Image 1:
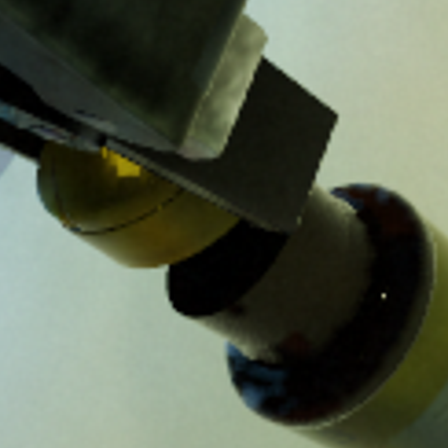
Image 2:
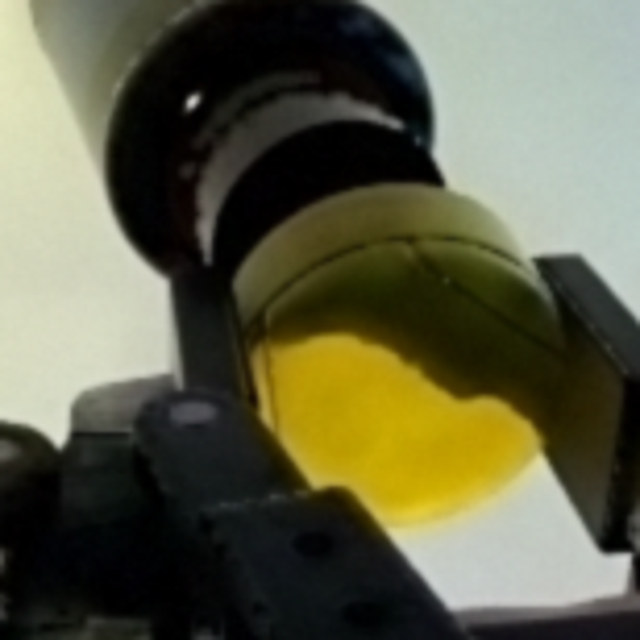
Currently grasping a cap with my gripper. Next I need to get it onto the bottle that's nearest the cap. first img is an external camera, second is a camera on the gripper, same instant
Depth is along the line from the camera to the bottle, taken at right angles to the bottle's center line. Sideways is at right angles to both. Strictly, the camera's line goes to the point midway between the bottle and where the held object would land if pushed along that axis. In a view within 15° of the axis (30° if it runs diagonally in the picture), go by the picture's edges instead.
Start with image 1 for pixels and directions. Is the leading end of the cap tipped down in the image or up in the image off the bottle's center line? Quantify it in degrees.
7 degrees down
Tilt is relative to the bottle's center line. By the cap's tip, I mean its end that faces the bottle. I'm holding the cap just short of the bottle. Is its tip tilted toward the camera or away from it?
Away from the camera.
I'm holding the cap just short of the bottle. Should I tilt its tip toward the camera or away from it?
Toward the camera.
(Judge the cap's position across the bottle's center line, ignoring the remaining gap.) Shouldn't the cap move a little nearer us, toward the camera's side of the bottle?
Yes
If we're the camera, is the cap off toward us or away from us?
away from us
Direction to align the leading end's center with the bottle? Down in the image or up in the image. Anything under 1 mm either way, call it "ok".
Down
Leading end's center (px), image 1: (191, 168)
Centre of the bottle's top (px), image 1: (231, 232)
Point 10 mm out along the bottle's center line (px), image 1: (189, 203)
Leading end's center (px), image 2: (380, 321)
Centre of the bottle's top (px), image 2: (333, 236)
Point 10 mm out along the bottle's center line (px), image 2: (360, 274)
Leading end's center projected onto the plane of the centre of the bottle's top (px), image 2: (348, 274)
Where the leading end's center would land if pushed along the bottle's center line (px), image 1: (238, 202)
